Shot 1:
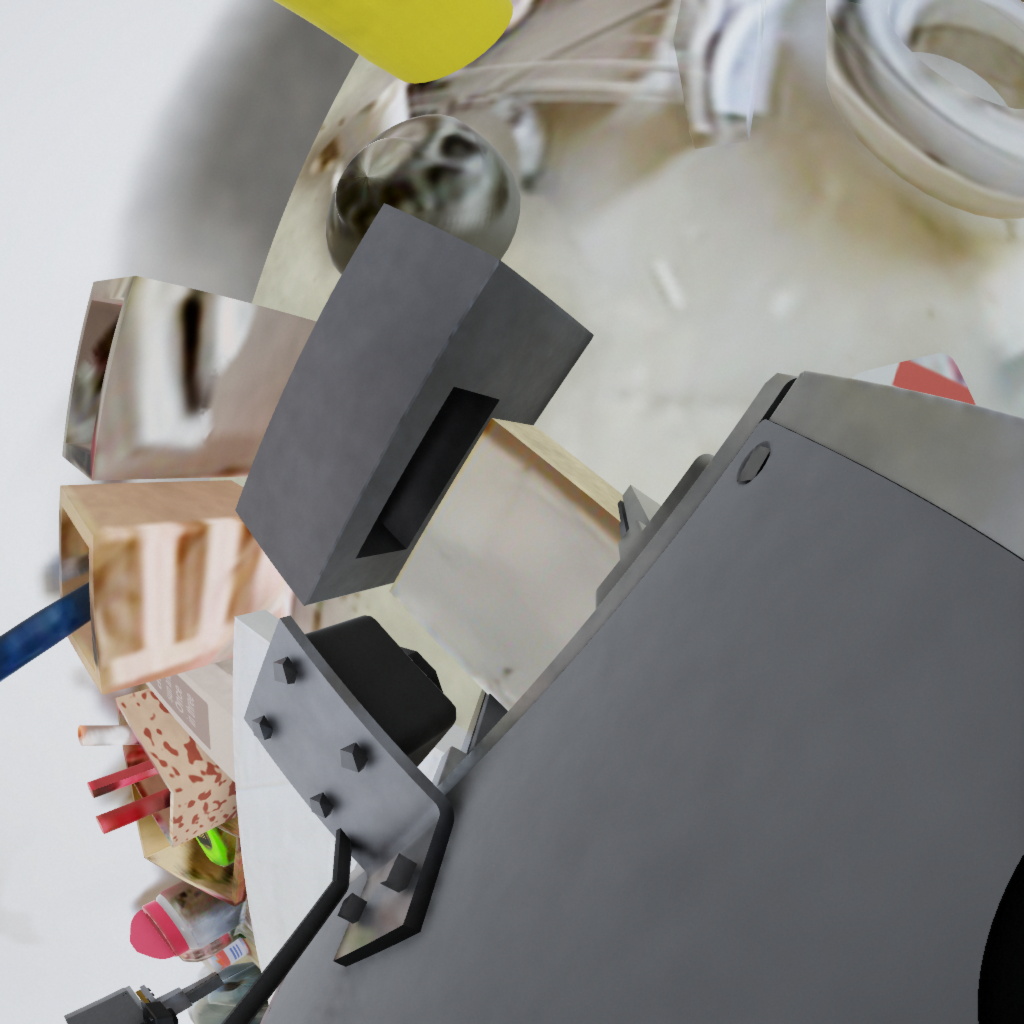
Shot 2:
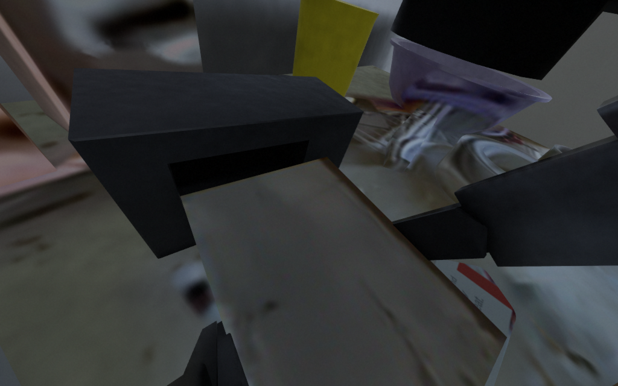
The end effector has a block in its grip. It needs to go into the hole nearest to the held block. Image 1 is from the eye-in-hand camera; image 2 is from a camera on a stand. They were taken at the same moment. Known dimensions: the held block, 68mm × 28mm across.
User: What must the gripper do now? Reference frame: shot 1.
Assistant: Shift the block 0.6 mm away from the camera. Then push it straight in.
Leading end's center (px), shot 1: [460, 508]
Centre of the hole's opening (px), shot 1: [426, 478]
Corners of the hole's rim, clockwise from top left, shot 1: [453, 386], [500, 399], [406, 549], [355, 558]
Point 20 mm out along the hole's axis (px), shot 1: [465, 515]
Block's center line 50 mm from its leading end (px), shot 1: [574, 612]
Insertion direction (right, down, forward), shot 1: [-0.71, -0.63, 0.32]
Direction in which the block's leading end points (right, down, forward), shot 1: [-0.71, -0.62, 0.33]
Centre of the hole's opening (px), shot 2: [251, 172]
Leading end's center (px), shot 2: [266, 193]
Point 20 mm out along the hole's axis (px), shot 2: [267, 198]
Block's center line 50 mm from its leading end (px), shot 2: [326, 285]
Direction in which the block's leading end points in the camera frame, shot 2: [-0.55, -0.68, 0.48]
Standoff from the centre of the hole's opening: 17.4 mm
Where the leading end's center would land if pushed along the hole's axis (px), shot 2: [252, 171]
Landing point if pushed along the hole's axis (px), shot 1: [426, 477]
